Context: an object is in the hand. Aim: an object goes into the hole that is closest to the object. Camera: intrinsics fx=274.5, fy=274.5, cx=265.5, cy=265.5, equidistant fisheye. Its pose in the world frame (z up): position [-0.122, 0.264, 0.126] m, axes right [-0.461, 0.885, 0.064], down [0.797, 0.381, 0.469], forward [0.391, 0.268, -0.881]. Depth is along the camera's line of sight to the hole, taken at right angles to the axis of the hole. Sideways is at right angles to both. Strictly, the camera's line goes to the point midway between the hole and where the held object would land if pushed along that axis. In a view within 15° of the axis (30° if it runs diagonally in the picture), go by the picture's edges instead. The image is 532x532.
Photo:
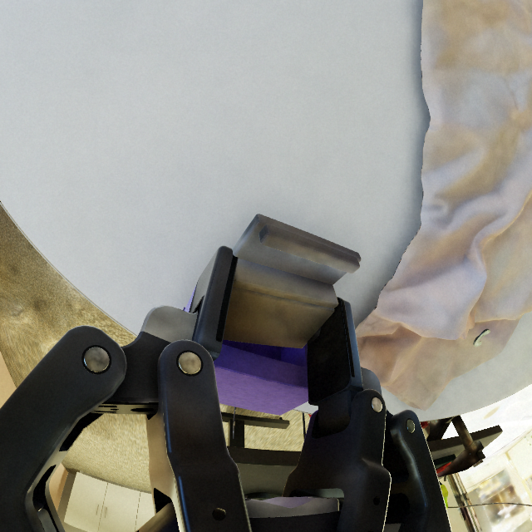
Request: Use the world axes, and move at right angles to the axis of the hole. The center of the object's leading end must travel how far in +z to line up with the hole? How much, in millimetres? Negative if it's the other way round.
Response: -1
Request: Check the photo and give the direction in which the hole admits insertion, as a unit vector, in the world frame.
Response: [0.97, 0.00, -0.25]
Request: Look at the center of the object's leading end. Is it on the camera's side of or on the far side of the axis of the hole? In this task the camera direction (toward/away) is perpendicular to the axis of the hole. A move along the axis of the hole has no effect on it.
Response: camera's side
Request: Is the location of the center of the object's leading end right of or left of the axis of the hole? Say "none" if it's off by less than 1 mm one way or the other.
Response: left
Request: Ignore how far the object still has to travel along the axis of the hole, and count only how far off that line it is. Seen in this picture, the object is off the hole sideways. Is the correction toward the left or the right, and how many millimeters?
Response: Toward the right, 5 mm
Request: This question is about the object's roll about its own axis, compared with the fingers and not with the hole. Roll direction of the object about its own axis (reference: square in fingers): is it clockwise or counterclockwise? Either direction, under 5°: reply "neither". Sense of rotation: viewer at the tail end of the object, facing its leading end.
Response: counterclockwise
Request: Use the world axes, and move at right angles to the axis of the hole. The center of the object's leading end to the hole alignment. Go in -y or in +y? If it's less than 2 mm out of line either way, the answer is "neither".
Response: +y
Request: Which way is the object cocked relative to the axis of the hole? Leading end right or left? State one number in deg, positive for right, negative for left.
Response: -5
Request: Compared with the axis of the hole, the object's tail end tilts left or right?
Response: right
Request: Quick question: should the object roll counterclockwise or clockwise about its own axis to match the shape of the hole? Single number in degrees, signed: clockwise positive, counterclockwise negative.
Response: 12
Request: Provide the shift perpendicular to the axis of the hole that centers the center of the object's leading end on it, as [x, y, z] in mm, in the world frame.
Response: [-0.1, 6.5, -0.5]
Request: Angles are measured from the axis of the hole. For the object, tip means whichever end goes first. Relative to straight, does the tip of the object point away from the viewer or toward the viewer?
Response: away
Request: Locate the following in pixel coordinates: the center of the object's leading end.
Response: (254, 322)
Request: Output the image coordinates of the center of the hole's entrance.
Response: (261, 334)
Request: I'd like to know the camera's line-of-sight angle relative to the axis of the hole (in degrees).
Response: 42°
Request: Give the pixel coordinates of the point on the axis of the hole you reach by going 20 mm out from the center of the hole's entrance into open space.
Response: (285, 308)
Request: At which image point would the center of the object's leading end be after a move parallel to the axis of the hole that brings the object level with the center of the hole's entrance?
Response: (247, 330)
